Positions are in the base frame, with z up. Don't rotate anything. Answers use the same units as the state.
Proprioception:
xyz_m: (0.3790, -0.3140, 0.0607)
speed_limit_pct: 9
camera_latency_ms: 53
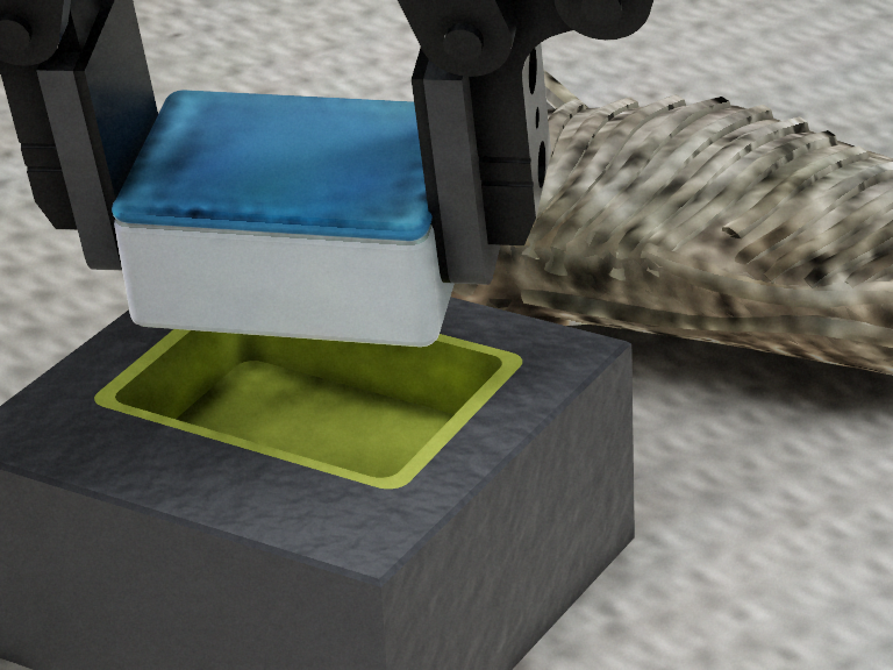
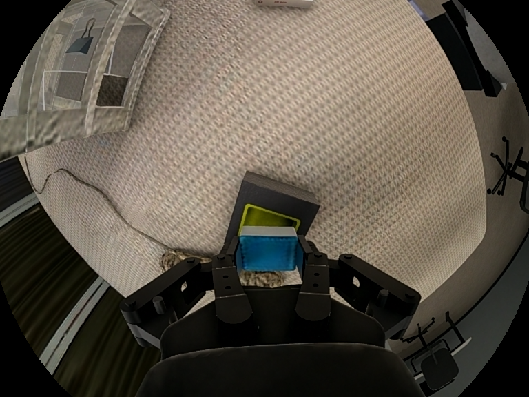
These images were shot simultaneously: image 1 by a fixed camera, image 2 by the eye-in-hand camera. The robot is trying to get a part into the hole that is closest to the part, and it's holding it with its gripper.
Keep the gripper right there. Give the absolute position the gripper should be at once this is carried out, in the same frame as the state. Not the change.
(0.3790, -0.3140, 0.0607)

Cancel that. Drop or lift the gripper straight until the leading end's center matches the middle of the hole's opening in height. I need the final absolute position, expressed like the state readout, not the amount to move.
(0.3790, -0.3140, 0.0453)
